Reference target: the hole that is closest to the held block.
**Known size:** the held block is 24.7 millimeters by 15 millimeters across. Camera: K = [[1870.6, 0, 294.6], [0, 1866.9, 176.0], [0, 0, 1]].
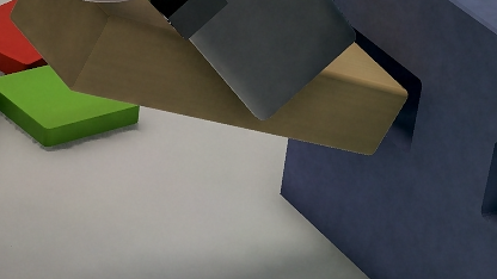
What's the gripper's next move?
Tilt the held block's tail end 17° toward the bottom of the picture and 15° further from the camera, pivoting on its leading end. Twist it 5° anticlockwise, as seen from its tail end. Then slide it straight in.

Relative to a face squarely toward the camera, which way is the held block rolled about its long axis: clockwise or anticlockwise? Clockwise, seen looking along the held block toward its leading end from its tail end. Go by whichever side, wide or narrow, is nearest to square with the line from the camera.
Clockwise

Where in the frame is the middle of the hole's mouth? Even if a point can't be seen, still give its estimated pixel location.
(378, 88)

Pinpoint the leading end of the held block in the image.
(357, 92)

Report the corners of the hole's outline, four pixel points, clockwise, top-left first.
(347, 22), (422, 81), (409, 156), (336, 95)

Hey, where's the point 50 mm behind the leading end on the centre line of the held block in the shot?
(167, 44)

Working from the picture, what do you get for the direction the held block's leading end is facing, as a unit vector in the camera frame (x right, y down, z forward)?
[0.70, 0.14, 0.70]

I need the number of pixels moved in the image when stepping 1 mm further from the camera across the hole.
2.8

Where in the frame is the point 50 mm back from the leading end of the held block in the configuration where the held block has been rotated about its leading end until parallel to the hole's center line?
(132, 133)

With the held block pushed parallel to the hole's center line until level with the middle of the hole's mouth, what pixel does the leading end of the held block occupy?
(377, 89)
